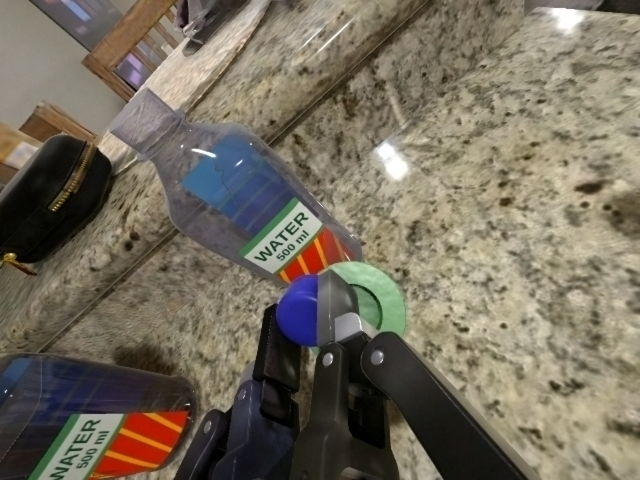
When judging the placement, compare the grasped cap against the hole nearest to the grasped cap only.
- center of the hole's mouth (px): (351, 314)
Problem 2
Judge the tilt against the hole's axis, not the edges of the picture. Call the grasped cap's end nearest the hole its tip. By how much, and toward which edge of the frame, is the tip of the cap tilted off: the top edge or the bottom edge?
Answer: 26° toward the top edge
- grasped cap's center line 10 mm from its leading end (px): (310, 312)
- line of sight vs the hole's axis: 10 deg
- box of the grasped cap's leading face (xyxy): [286, 273, 345, 325]
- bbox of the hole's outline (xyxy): [321, 284, 382, 346]
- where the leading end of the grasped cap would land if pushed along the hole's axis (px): (317, 298)
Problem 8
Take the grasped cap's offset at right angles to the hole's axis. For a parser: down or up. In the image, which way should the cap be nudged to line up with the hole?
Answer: down
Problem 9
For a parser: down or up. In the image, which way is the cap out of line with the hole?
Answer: up
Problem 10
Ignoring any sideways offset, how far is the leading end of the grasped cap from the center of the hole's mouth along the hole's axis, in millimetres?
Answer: Unclear when looking along the axis: probably 5 to 21 mm. A look from the side would help.
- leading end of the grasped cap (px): (315, 300)
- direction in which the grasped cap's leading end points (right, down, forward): [0.23, -0.36, 0.91]
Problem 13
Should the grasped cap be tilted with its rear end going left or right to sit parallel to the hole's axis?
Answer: right
